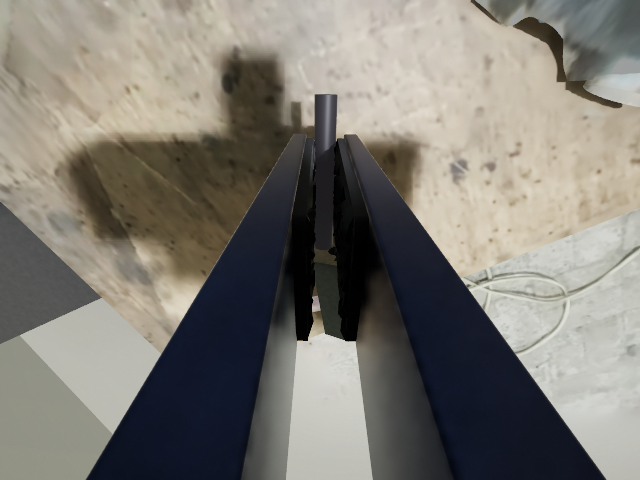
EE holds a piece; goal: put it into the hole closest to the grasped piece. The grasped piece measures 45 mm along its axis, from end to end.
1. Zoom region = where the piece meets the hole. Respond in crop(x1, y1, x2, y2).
crop(220, 100, 420, 300)
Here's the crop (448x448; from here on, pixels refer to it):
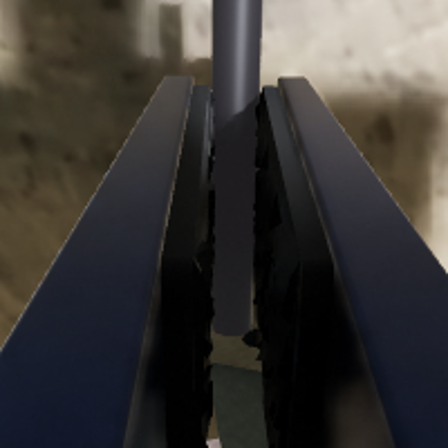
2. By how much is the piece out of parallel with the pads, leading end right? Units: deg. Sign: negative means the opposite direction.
0
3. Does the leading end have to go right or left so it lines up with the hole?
Right
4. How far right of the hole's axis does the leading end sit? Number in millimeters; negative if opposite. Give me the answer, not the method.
-4.4
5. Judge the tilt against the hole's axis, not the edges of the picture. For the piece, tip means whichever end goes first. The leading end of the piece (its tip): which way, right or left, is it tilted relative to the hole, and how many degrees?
Left, 9°
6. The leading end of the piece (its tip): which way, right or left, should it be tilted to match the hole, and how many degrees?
Right, 9°
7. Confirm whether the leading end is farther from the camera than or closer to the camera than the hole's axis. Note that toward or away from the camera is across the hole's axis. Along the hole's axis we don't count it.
Closer
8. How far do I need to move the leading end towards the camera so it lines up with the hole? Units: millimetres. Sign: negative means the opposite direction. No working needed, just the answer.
-7.2
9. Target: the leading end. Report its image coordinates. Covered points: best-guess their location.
(231, 326)
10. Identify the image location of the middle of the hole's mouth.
(261, 337)
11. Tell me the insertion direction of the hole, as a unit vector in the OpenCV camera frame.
[0.14, 0.88, 0.46]
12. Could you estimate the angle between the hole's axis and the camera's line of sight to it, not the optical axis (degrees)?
60°
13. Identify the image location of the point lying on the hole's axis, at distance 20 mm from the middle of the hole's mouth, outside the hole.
(246, 221)
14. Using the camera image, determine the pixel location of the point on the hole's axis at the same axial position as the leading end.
(257, 300)
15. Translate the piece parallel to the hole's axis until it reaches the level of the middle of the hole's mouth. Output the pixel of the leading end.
(237, 364)
